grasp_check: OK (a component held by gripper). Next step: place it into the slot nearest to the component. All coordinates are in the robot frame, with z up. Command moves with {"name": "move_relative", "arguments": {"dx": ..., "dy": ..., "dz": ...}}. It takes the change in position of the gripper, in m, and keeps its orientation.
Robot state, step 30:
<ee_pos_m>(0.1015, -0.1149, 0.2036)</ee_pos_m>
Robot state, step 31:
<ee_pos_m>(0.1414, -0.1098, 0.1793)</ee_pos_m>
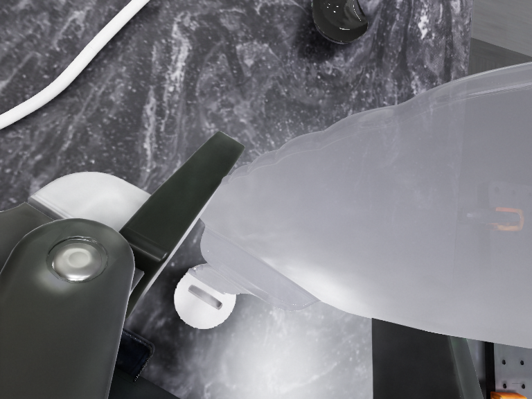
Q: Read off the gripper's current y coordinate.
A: -0.1098 m
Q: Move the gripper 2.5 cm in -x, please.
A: {"name": "move_relative", "arguments": {"dx": -0.0250, "dy": 0.0000, "dz": 0.0000}}
